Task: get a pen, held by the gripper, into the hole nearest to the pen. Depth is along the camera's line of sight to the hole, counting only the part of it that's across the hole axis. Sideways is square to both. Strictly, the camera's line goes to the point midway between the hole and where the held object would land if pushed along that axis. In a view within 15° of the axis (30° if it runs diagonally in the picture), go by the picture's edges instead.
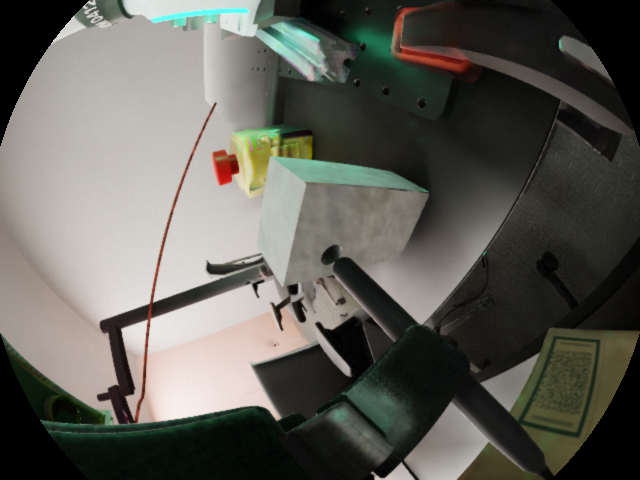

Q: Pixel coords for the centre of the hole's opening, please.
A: [331, 255]
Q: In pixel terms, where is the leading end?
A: [340, 264]
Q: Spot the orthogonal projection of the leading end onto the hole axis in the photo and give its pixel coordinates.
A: [344, 268]
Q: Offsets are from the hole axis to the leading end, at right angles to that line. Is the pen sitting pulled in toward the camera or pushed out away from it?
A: Pulled in toward the camera, 4.8 mm.
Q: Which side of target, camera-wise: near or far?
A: Near.
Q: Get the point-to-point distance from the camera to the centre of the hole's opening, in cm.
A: 9.9 cm
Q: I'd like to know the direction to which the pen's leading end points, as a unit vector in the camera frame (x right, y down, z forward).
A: [-0.50, -0.50, 0.71]
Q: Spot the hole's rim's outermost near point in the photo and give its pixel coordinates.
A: [326, 249]
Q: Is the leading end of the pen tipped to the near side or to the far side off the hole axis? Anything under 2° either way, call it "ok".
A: Far side
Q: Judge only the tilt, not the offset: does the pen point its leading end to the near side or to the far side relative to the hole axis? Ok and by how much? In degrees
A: Far side, 4°
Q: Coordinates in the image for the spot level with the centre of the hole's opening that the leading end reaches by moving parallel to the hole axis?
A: [326, 250]
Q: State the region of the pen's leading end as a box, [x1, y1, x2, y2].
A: [330, 255, 349, 273]
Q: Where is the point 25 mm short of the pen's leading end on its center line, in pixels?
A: [382, 307]
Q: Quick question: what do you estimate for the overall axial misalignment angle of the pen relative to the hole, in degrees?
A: 4°
